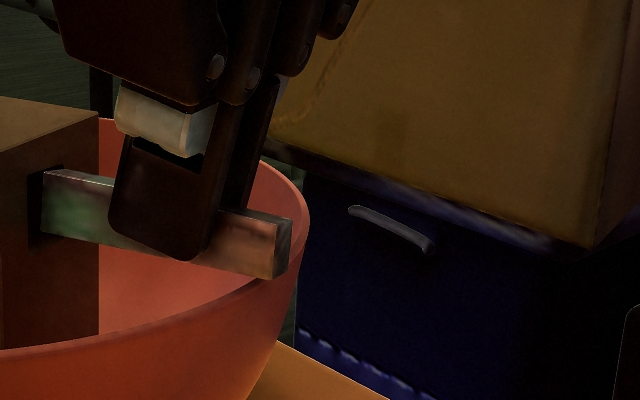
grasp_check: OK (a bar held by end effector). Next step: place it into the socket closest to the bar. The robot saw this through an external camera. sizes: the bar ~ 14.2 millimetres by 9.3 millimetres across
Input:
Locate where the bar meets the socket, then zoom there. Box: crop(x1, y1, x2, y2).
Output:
crop(0, 100, 200, 300)
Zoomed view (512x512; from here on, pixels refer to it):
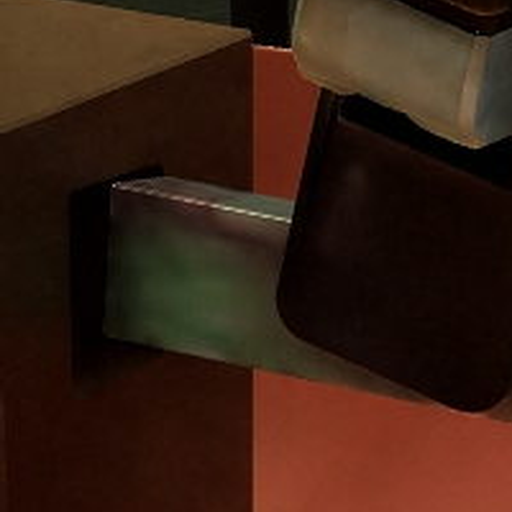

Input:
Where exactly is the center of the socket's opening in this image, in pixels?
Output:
(119, 276)

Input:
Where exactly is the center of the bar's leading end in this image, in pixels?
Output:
(133, 251)

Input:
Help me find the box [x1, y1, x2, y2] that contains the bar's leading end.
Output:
[98, 167, 168, 337]

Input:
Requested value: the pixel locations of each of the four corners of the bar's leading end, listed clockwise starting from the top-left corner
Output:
(108, 182), (168, 167), (158, 317), (98, 337)

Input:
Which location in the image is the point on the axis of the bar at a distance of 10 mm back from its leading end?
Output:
(230, 272)

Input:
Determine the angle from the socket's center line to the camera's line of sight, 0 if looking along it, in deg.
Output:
58.2°

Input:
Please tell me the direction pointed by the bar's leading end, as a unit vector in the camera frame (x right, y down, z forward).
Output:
[-0.93, -0.19, 0.32]

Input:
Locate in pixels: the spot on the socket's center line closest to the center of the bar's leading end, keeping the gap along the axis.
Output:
(137, 280)

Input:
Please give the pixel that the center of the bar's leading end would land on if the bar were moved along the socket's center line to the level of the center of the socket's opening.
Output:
(115, 247)

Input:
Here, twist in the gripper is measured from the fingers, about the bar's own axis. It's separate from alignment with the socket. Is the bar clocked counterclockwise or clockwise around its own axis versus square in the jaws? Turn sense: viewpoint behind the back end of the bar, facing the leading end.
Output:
clockwise

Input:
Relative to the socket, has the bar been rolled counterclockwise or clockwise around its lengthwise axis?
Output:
clockwise

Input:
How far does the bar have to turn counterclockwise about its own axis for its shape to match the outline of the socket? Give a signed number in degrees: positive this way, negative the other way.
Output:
+6.4

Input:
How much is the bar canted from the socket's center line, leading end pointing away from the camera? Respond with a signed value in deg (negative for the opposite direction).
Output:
+0.4

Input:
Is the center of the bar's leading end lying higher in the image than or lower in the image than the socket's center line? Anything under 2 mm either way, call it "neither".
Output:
higher

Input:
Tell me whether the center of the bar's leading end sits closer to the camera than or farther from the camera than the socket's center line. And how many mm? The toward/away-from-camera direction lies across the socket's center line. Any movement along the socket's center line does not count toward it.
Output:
closer, 1.5 mm

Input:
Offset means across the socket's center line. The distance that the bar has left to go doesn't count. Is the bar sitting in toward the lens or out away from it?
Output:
in

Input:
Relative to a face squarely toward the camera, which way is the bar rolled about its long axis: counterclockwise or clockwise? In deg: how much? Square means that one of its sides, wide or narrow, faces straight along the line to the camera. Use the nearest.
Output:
counterclockwise, 16.5°

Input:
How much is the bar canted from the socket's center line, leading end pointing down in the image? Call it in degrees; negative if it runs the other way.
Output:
-1.1

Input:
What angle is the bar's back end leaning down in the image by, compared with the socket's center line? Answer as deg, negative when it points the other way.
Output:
+1.1
